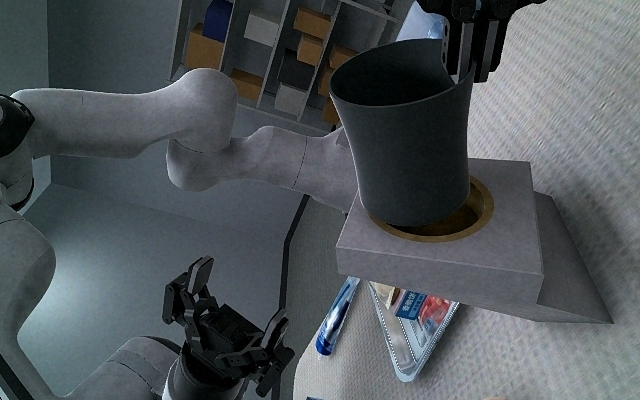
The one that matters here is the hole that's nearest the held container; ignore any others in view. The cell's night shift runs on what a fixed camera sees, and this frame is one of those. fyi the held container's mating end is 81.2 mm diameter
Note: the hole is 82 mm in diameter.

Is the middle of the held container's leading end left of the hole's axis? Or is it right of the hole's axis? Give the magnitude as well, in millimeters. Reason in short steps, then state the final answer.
Leading end at [413, 189], hole at [427, 199]
Gap along the axis ≈ 8.1 mm
Pushed straight in, it lands at [413, 198]
Its miss has a component of 14.1 px left
Scale that way ≈ 1.35 px/mm
Offset = 14.1 / 1.35 = 10.4 mm
=> Left, 10.4 mm

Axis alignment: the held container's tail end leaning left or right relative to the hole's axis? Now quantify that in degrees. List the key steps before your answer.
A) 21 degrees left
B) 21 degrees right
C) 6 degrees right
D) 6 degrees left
Leading end at [413, 189]
50 mm back along its center line: [406, 134]
If it were straight, that would be at [414, 131]
The difference has a component of 8.4 px left
At about 1.49 px/mm, that's 8.4 / 1.49 = 5.6 mm
Its tail end leans asin(5.6 / 50) = 6° that way, so its leading end points right
=> D

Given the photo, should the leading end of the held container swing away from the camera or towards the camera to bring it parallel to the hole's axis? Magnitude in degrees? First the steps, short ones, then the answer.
Leading end at [413, 189]
50 mm back along its center line: [406, 134]
If it were straight, that would be at [414, 131]
The difference has a component of 2.5 px towards the camera
At about 0.72 px/mm, that's 2.5 / 0.72 = 3.5 mm
Its tail end leans asin(3.5 / 50) = 4° that way, so its leading end points away from the camera
=> Towards, 4 degrees

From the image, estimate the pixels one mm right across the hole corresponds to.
1.4

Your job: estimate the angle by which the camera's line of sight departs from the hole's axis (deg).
52 degrees

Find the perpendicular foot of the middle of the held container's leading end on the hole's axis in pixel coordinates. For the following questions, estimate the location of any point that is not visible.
[427, 191]
